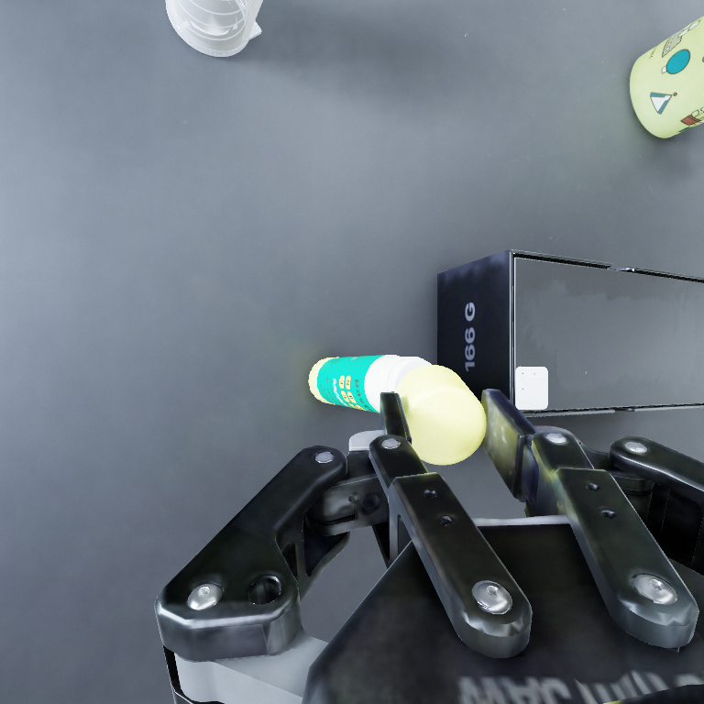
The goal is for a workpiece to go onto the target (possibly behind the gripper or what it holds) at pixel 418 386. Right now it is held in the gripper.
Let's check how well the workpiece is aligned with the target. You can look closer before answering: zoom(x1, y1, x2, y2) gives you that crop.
zoom(350, 290, 540, 480)
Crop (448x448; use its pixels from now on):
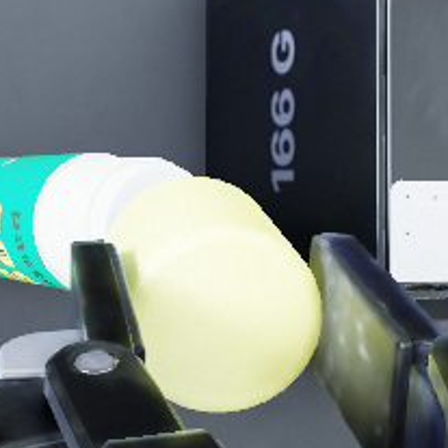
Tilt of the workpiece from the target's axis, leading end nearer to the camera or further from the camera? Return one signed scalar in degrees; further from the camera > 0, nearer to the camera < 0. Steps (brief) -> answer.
Leading end at (189, 260)
20 mm back along its center line: (212, 301)
If it were straight, that would be at (259, 268)
The difference has a component of 36.4 px nearer to the camera
At about 5.19 px/mm, that's 36.4 / 5.19 = 7.0 mm
Its rear end leans asin(7.0 / 20) = 20° that way, so its leading end points further from the camera
Final answer: +20
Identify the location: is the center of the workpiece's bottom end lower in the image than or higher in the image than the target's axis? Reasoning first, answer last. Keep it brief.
Leading end at (189, 260), target at (161, 227)
Gap along the axis ≈ 11.6 mm
Pushed straight on, it lands at (154, 256)
Its miss has a component of 28.6 px toward the bottom of the picture
Scale that way ≈ 5.33 px/mm
Offset = 28.6 / 5.33 = 5.4 mm
Final answer: Lower
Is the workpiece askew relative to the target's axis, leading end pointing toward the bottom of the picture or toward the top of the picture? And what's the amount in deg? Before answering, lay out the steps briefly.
Leading end at (189, 260)
20 mm back along its center line: (212, 301)
If it were straight, that would be at (259, 268)
The difference has a component of 37.8 px toward the bottom of the picture
At about 6.28 px/mm, that's 37.8 / 6.28 = 6.0 mm
Its rear end leans asin(6.0 / 20) = 17° that way, so its leading end points toward the top of the picture
Final answer: Up, 17°
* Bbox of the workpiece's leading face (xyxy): [102, 176, 276, 340]
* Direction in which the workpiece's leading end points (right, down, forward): [-0.01, -0.23, 0.97]
